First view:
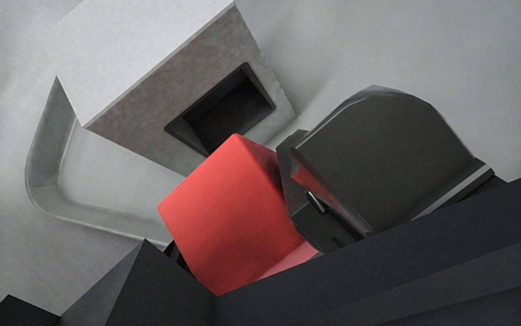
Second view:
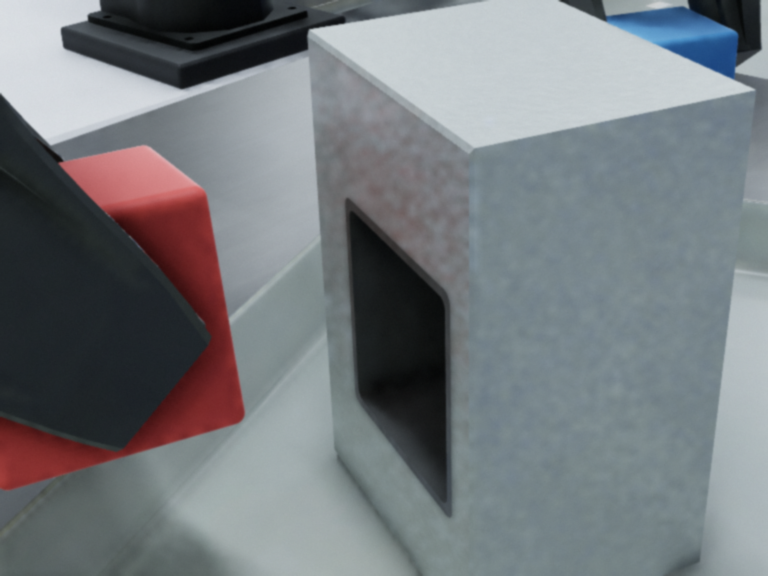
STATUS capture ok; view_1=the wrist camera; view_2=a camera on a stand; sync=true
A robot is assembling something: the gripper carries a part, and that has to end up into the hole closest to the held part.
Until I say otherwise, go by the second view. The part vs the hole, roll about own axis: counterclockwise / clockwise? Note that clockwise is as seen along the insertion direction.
Counterclockwise
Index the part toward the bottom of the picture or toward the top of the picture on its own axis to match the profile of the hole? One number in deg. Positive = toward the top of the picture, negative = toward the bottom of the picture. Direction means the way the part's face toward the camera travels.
-9.4
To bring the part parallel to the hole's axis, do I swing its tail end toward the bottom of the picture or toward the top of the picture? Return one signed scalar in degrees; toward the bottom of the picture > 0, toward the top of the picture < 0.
-1.0
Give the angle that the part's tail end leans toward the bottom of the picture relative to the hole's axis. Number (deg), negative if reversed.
1.0
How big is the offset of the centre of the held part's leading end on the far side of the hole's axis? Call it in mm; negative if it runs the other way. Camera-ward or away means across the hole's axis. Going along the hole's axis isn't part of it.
1.3
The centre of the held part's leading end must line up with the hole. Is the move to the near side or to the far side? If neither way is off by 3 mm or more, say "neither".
neither
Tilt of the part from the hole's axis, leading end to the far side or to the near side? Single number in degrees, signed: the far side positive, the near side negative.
-0.5
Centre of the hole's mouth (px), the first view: (226, 117)
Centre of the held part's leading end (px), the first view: (223, 177)
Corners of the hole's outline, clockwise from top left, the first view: (167, 127), (244, 65), (273, 108), (211, 157)
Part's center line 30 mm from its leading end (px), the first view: (271, 249)
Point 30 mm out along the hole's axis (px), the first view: (264, 171)
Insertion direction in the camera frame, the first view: [-0.54, -0.74, 0.40]
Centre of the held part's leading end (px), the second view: (197, 276)
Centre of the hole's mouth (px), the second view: (396, 353)
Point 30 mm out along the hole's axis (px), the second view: (224, 399)
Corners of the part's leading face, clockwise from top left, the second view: (150, 142), (207, 186), (249, 424), (189, 348)
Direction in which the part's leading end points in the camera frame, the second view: [0.91, -0.24, 0.33]
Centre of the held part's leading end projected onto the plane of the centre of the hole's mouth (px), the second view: (365, 238)
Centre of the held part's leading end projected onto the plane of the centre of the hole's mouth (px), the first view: (185, 119)
